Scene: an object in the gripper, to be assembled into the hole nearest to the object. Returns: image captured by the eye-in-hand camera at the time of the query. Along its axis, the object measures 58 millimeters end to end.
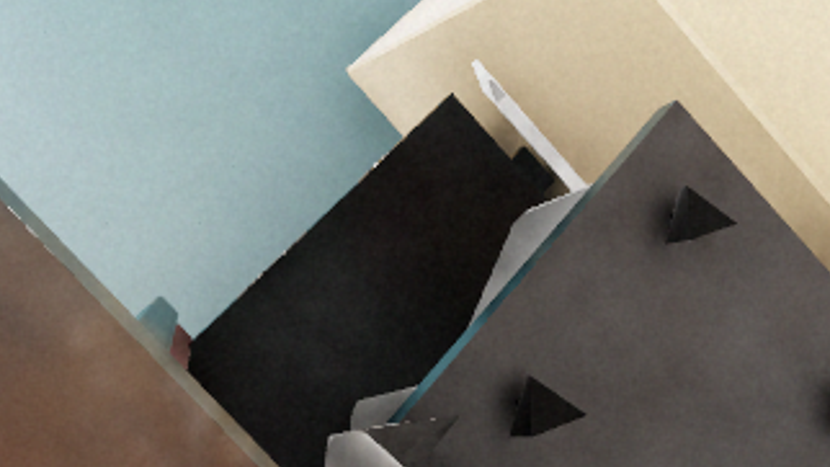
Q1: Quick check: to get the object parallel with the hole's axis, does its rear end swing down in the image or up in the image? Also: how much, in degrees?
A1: 1° up
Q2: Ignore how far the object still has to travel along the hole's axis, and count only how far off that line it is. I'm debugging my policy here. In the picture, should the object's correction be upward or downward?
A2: Downward
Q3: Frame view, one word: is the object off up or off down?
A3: up
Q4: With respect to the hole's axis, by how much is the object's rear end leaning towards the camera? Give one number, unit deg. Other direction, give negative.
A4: 4
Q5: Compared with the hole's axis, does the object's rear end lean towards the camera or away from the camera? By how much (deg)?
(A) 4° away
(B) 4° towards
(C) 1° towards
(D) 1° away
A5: B
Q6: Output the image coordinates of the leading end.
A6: (537, 163)
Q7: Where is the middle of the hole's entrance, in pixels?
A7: (565, 173)
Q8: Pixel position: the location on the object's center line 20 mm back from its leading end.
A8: (428, 272)
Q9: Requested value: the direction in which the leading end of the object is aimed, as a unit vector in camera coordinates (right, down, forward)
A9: [0.70, -0.67, 0.25]
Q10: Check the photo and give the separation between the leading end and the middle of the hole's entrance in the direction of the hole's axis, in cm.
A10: 0.13
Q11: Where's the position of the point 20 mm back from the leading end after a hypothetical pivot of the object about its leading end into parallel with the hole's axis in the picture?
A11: (424, 271)
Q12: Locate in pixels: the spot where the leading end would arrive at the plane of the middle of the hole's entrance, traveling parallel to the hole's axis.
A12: (544, 156)
